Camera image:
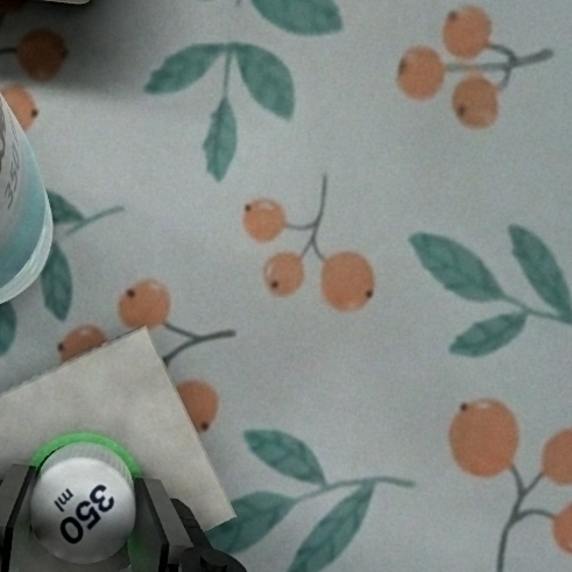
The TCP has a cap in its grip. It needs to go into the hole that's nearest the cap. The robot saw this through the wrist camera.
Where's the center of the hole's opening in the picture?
(82, 494)
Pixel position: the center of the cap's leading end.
(84, 489)
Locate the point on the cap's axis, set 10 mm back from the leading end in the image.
(82, 504)
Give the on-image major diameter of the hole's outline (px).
105
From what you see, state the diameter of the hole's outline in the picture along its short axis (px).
104
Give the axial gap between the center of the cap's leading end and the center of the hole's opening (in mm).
2.3
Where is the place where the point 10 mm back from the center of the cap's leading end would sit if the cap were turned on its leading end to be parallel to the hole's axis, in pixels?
(83, 503)
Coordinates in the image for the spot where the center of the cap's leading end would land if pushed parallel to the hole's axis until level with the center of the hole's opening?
(84, 486)
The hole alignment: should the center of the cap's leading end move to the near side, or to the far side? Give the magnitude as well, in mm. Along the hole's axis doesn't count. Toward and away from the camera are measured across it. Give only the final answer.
2.5 mm to the far side
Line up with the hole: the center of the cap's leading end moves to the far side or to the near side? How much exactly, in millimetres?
2.5 mm to the far side
